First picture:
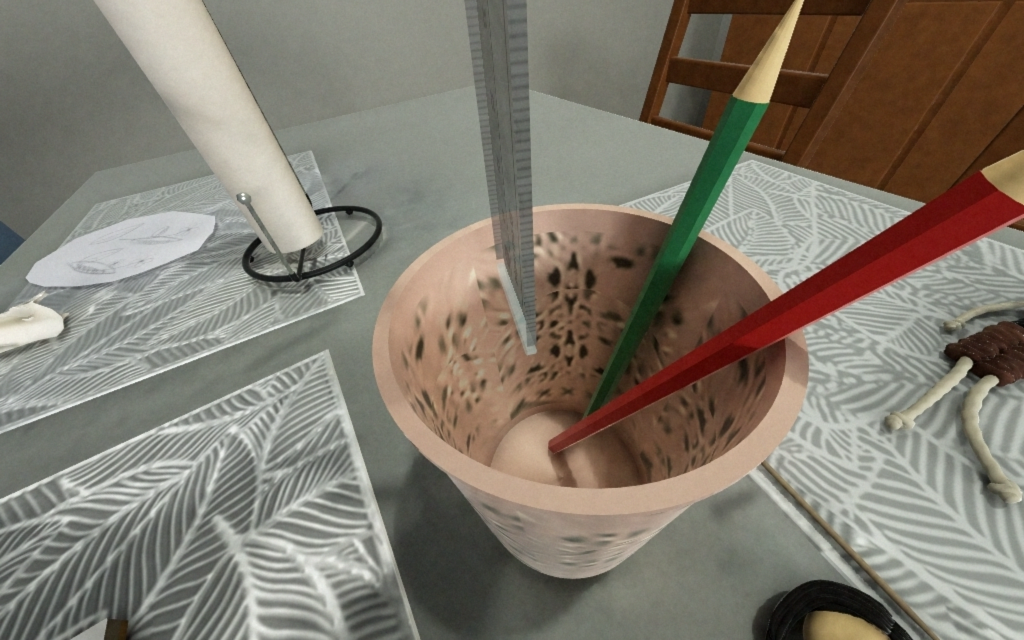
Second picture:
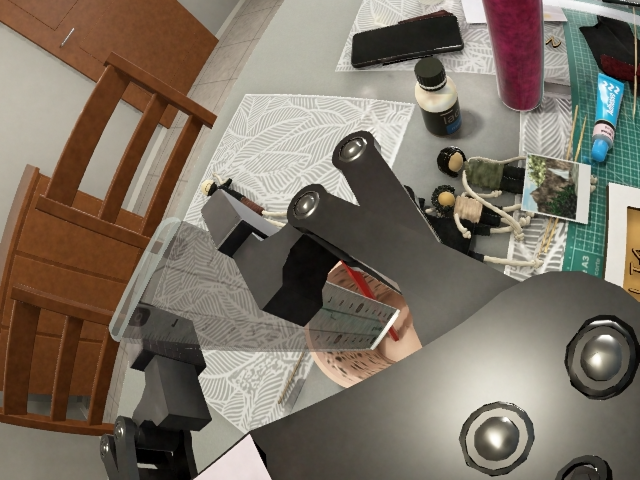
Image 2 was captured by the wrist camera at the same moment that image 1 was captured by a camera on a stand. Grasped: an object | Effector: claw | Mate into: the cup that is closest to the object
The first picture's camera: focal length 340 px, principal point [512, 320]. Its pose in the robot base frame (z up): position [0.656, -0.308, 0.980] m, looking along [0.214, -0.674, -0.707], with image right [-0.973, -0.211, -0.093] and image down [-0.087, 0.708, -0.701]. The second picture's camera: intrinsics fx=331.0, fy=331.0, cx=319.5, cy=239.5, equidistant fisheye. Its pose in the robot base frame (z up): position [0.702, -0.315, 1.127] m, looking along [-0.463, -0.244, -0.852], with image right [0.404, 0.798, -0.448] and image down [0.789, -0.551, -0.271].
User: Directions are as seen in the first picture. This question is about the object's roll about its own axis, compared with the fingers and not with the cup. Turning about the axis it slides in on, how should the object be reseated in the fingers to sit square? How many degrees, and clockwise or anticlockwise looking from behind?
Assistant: 9.2 degrees clockwise

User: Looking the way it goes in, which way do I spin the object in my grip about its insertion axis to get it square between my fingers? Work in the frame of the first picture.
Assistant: Clockwise

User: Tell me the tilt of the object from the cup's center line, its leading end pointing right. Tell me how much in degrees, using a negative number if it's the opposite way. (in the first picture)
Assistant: -1.3

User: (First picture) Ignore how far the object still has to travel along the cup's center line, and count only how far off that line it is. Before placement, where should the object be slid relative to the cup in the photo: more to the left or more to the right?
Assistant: It should be slid more to the right.

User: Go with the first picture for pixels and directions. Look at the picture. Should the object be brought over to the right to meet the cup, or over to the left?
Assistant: right

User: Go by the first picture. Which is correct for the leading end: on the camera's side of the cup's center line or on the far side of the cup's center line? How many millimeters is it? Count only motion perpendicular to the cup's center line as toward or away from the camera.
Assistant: camera's side, 5.8 mm
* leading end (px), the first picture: [514, 310]
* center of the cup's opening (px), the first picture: [570, 296]
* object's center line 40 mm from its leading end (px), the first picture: [496, 107]
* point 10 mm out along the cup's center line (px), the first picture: [571, 262]
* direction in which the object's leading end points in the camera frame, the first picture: [0.07, 0.70, 0.71]
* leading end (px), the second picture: [386, 330]
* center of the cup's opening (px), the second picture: [368, 320]
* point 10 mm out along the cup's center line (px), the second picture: [363, 319]
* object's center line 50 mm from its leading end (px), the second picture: [357, 326]
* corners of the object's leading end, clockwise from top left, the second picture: [398, 310], [400, 311], [374, 349], [372, 347]
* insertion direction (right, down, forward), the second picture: [0.45, 0.27, 0.85]
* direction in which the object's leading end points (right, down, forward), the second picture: [0.46, 0.29, 0.84]
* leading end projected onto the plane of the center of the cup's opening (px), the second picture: [387, 330]
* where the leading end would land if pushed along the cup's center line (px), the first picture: [515, 316]
